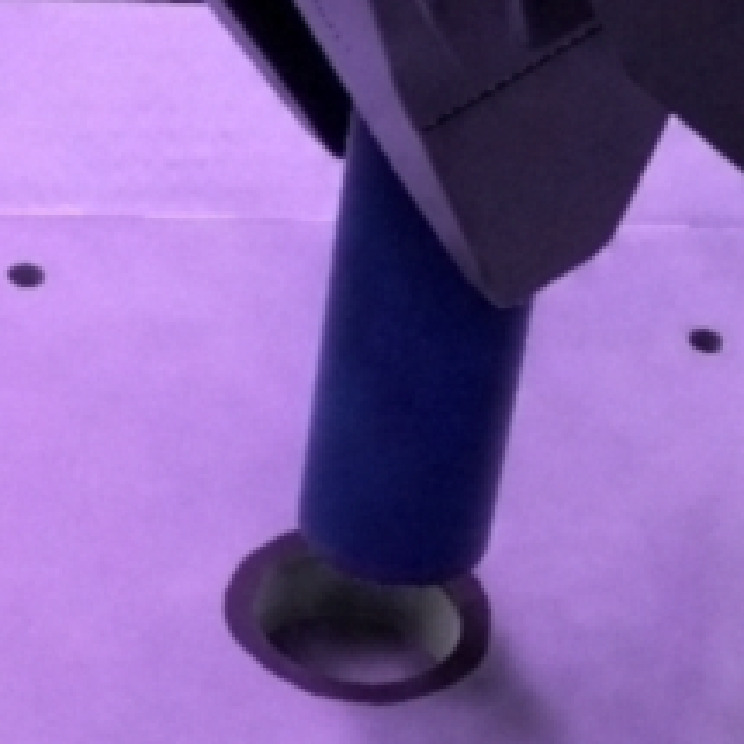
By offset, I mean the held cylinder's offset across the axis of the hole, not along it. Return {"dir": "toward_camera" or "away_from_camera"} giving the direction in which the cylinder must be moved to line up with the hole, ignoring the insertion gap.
{"dir": "toward_camera"}
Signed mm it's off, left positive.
-2 mm
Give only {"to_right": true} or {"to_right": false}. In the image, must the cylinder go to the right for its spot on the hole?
{"to_right": false}
